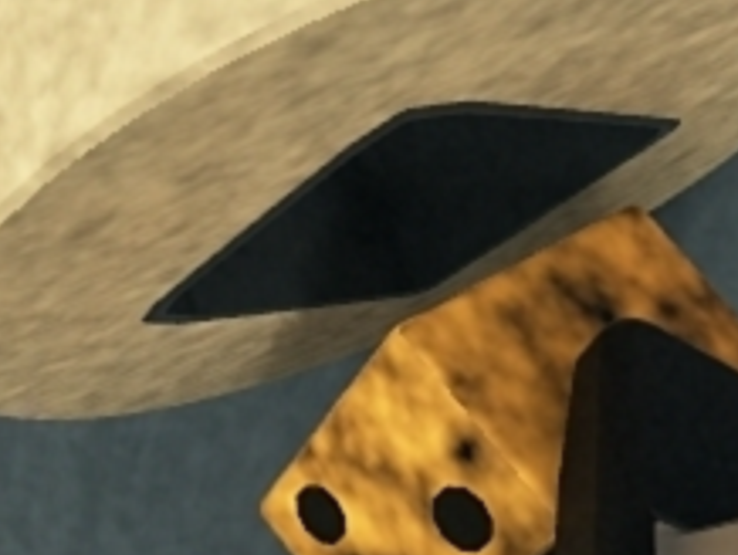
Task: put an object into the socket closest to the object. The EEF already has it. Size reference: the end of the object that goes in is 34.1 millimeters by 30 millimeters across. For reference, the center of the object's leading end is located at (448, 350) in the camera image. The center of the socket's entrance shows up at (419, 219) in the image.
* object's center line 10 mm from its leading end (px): (523, 440)
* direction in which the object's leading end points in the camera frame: [-0.64, -0.74, 0.21]
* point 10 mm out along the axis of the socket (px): (463, 320)
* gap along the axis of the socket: 12.1 mm
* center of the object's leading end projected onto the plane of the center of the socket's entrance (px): (393, 225)
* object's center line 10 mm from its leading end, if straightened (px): (495, 457)
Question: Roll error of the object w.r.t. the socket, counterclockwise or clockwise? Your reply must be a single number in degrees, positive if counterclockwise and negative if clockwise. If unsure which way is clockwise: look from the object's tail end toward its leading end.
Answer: +11
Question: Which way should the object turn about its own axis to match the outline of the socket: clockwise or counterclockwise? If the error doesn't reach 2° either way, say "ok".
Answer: clockwise
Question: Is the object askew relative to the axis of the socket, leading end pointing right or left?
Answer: left
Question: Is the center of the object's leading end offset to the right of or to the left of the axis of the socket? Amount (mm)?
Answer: left, 2.3 mm
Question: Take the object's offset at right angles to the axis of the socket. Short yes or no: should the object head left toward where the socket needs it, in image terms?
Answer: No
